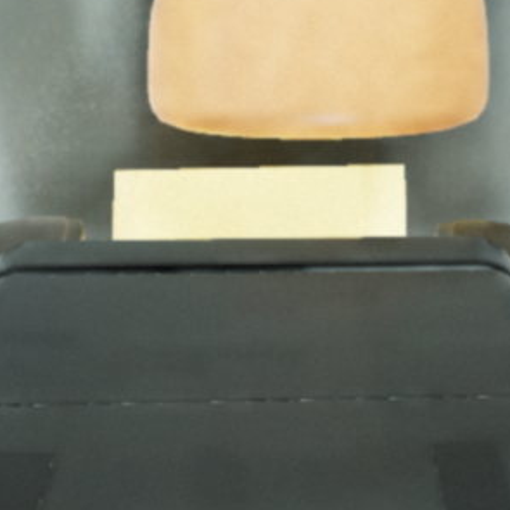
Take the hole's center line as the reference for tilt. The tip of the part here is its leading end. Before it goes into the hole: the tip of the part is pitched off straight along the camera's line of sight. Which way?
Away from the lens

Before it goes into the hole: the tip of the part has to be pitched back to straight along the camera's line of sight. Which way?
Toward the lens

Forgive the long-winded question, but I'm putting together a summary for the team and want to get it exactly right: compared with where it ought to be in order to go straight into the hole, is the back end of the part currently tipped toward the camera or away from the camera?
Toward

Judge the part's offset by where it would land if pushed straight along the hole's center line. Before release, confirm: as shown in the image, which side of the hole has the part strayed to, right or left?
Left

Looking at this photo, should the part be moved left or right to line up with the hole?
It should be moved right.
